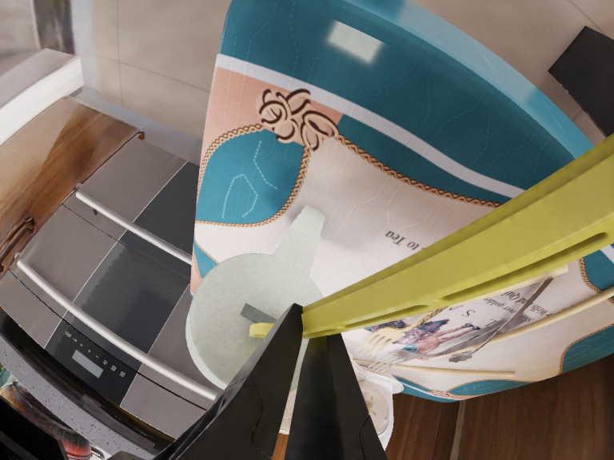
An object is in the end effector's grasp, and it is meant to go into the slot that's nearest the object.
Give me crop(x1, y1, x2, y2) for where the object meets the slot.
crop(210, 220, 380, 390)
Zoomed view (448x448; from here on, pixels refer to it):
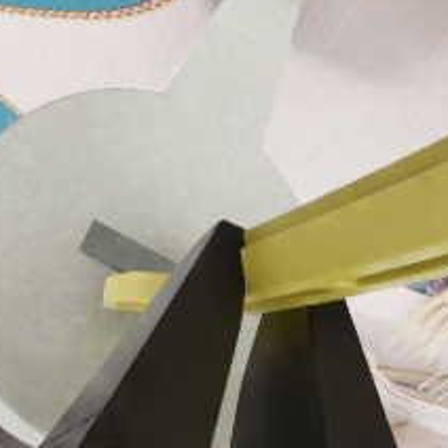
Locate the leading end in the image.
x=158, y=303
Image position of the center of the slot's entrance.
x=147, y=267
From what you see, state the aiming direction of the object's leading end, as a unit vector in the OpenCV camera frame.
[-0.38, 0.39, 0.84]
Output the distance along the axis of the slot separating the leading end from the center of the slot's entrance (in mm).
2.2 mm
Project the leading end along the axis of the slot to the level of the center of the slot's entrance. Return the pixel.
x=154, y=305
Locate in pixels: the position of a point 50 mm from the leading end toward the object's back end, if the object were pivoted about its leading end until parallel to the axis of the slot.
x=285, y=230
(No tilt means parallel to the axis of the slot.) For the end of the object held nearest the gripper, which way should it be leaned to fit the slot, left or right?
right
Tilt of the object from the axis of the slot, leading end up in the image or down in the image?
Up
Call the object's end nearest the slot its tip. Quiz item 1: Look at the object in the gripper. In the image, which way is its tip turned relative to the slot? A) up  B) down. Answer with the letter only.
A
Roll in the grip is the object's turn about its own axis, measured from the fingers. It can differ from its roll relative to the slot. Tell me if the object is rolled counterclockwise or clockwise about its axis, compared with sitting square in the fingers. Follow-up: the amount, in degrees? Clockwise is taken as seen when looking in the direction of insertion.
Counterclockwise, 14 degrees
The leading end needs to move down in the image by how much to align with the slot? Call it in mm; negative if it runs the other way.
-7.1
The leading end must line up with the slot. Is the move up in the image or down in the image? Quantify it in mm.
Up, 7.1 mm
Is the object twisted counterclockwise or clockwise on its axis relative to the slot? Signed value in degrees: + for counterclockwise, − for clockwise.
+18
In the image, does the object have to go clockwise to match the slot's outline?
Yes.
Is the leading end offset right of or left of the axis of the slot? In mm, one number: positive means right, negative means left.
+1.7
